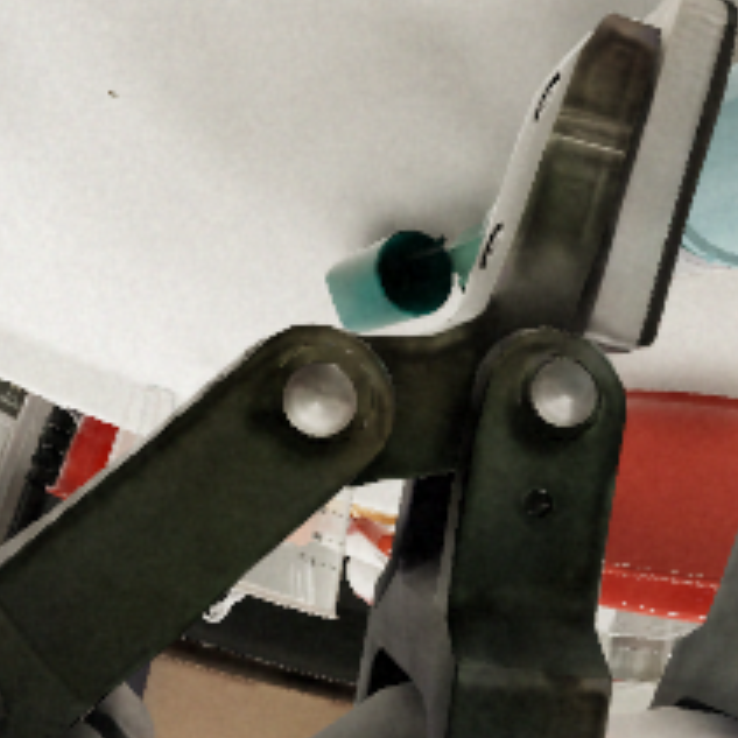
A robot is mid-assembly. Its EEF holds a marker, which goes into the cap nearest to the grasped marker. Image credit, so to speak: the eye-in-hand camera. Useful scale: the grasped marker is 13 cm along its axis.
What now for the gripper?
Tilt the marker's rear end 14° away from the camera, pivoting on its leading end. Shift the marker 3 mm up in the image and 9 mm toward the camera. Then slide it straight in.
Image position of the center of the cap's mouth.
(415, 273)
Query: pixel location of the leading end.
(481, 265)
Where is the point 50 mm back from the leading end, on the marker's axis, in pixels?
(576, 230)
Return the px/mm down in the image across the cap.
4.9
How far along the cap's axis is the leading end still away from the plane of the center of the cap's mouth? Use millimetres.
10 mm
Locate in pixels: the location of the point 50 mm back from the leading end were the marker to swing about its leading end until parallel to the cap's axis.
(635, 204)
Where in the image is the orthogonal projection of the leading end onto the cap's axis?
(438, 264)
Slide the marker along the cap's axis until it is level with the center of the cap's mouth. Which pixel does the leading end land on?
(458, 274)
